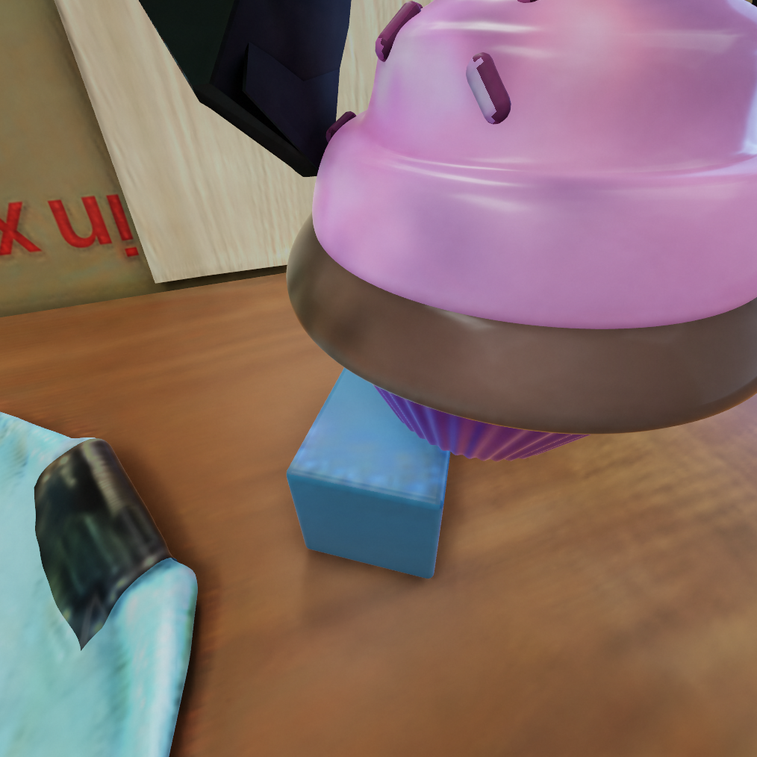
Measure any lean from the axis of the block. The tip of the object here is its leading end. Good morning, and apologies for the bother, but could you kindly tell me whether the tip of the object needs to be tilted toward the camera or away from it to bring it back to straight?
Toward
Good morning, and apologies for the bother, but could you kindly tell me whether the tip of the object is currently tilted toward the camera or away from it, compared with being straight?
Away
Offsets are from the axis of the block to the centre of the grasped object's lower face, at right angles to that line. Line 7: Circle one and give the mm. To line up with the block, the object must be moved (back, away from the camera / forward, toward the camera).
Back, away from the camera, 19.3 mm
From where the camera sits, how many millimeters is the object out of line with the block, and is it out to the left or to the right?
16.0 mm, to the right
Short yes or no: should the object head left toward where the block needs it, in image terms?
Yes
